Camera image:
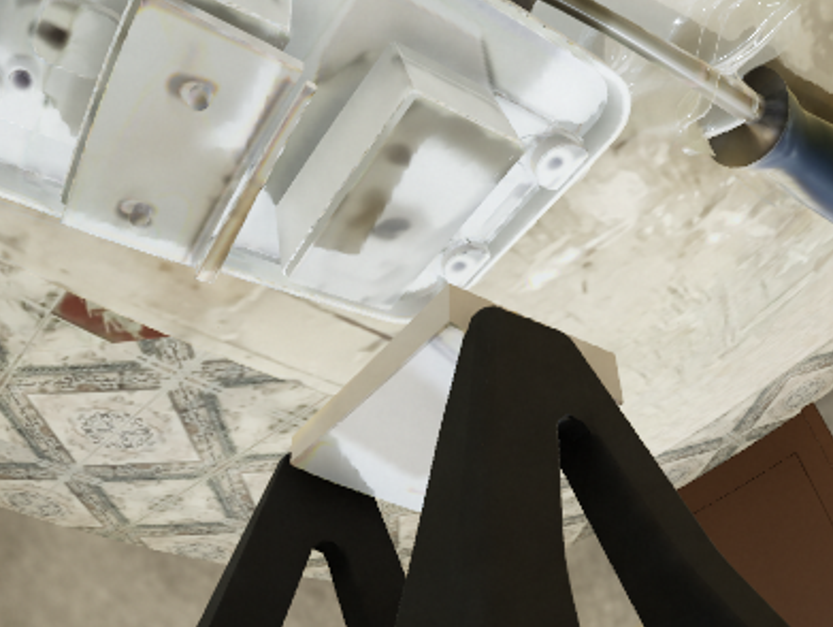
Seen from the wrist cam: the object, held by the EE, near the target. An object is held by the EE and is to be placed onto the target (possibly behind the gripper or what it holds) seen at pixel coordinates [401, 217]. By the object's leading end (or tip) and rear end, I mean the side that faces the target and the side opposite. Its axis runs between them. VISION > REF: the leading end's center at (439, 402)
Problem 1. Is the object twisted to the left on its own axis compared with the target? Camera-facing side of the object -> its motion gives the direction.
Yes
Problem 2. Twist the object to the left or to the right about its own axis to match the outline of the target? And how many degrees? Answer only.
Right, 3°
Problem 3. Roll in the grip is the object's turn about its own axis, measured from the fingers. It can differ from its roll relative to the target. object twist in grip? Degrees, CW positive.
-6°
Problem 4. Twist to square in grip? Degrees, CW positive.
+6°
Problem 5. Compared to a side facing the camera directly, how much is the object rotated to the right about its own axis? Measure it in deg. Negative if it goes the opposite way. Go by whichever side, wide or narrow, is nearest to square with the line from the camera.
31
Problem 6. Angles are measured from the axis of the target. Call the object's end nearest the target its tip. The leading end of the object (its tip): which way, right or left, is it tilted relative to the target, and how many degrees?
Right, 12°
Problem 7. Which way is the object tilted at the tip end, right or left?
Right
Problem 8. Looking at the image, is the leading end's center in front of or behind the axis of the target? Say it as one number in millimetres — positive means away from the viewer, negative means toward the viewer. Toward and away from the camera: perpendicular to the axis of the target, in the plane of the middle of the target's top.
4.3
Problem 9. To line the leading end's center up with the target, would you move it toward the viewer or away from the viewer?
Toward
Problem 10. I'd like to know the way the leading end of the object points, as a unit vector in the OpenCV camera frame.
[0.00, -0.67, 0.74]
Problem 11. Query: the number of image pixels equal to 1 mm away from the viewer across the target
4.2
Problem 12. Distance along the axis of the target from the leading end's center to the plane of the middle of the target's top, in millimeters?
35.4 mm
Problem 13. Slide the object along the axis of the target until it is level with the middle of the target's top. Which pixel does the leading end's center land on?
(400, 235)
